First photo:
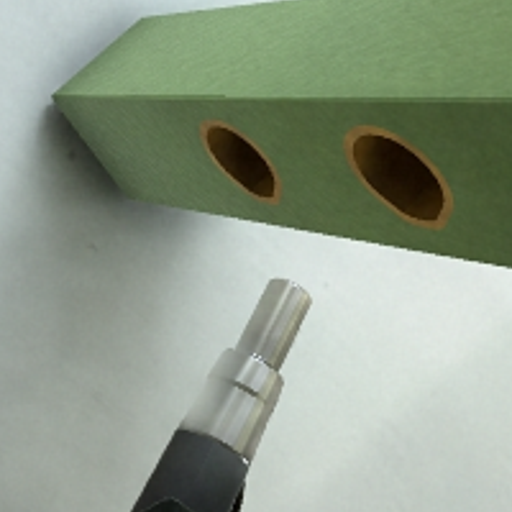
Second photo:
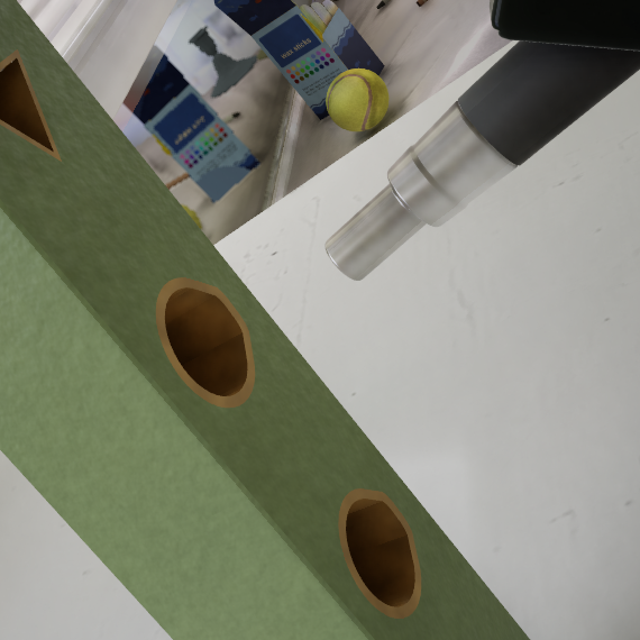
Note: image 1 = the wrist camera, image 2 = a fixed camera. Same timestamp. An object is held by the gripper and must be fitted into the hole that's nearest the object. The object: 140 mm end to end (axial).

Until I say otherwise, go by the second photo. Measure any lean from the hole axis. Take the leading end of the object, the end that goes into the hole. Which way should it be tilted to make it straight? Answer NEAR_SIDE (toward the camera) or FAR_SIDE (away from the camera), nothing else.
FAR_SIDE
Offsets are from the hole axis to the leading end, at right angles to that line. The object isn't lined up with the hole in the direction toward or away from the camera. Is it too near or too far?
Too near
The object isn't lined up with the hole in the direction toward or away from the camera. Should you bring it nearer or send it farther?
Farther
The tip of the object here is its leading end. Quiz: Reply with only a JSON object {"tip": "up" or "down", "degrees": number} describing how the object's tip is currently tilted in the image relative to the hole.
{"tip": "down", "degrees": 12}
